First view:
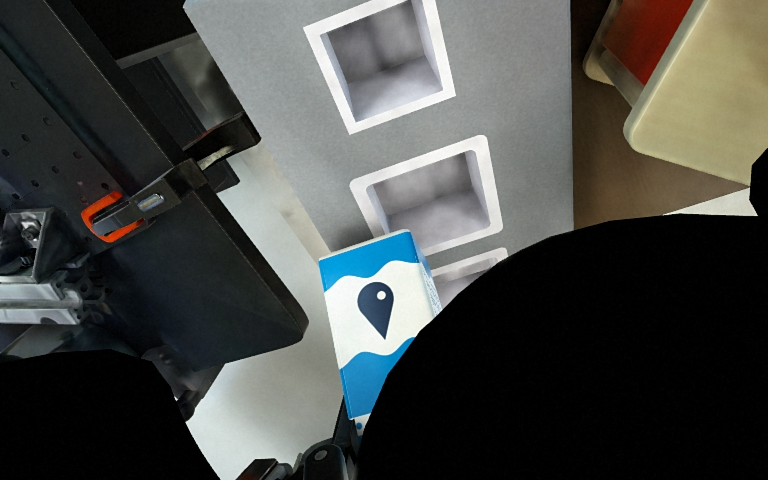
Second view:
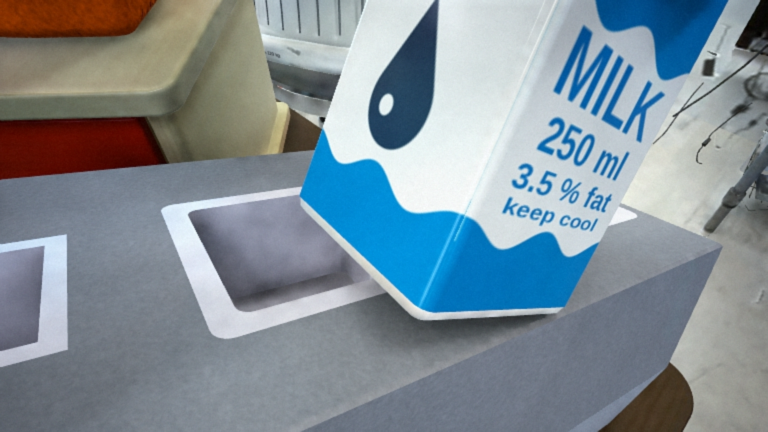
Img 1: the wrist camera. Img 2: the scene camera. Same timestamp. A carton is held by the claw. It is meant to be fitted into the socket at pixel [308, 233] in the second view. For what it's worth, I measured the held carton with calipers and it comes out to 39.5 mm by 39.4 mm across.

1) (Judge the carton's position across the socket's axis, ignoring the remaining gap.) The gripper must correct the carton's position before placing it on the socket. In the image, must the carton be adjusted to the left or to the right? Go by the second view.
To the left

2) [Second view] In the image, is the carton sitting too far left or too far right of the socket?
Right

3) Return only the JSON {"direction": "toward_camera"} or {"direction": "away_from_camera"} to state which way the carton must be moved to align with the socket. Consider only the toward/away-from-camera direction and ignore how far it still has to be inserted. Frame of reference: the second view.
{"direction": "away_from_camera"}

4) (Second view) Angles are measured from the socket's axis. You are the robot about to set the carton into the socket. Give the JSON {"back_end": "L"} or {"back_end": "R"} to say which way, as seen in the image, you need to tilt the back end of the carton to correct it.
{"back_end": "L"}

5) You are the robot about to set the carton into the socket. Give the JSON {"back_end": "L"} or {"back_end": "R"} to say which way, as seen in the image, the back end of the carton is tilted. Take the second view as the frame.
{"back_end": "R"}

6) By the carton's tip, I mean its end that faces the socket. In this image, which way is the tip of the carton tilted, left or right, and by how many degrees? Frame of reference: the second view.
Left, 16.3 degrees

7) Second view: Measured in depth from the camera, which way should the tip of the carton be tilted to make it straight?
Away from the camera

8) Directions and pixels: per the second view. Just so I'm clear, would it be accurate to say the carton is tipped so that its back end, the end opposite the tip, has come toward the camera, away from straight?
No
